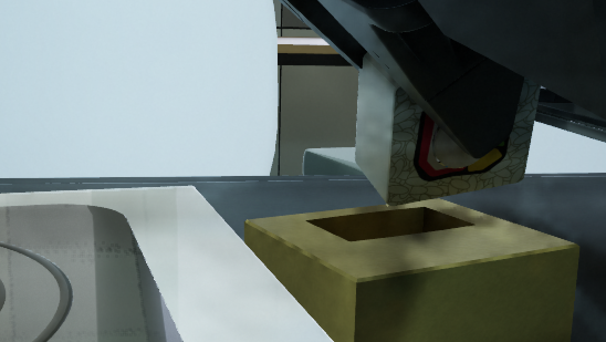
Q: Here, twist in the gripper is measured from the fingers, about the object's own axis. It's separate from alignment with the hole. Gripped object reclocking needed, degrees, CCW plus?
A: +11°

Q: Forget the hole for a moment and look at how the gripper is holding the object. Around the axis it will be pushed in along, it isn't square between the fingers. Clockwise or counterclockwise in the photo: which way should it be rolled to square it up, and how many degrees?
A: counterclockwise, 11 degrees

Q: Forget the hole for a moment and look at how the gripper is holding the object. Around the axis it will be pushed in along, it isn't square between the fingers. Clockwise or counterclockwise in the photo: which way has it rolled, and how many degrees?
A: clockwise, 11 degrees

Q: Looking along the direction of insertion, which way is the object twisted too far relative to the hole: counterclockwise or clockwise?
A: clockwise

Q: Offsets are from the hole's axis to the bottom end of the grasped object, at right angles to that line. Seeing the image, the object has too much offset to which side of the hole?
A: The right

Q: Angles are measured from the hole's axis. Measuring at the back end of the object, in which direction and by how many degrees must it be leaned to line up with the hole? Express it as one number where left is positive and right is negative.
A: +2°

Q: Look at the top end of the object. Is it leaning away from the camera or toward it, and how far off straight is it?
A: Toward the camera, 20 degrees

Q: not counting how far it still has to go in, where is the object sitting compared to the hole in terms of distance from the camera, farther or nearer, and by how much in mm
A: farther, 2.8 mm
